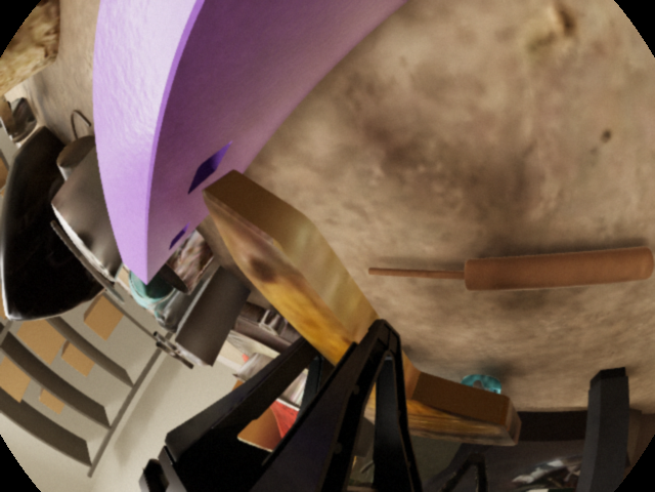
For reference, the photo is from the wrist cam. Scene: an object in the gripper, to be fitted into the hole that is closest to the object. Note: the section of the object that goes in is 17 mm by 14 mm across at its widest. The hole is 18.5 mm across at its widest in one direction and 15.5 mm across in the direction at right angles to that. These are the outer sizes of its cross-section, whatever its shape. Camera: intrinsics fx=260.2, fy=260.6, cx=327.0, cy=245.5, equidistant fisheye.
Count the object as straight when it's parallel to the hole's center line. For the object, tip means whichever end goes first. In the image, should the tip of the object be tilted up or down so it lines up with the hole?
down
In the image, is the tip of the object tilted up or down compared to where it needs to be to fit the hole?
up
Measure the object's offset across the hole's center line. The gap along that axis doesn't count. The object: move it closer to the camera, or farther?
Farther
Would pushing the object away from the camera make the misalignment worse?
No
